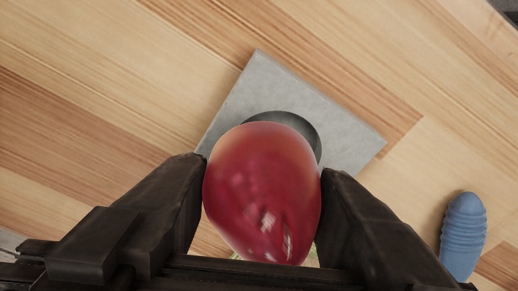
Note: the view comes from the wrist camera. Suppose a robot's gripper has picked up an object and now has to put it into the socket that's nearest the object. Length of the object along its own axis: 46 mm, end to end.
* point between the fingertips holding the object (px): x=261, y=185
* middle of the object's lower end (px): x=262, y=168
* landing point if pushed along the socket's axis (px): x=262, y=149
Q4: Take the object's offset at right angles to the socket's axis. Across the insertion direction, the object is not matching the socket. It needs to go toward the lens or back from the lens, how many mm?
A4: Back from the lens, 2.8 mm.
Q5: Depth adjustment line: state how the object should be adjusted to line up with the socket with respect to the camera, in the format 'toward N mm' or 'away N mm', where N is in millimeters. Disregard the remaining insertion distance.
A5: away 2.8 mm
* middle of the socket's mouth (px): x=274, y=154
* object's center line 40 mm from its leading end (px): x=259, y=249
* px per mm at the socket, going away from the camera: 1.9
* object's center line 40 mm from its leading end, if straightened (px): x=261, y=248
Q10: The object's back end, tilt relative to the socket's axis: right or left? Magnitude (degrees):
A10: left, 1°
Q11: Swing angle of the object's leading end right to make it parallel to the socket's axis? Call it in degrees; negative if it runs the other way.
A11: -1
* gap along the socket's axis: 16.8 mm
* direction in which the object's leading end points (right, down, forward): [0.02, -0.45, 0.89]
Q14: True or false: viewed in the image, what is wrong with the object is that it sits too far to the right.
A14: False
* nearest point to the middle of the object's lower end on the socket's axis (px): x=276, y=174
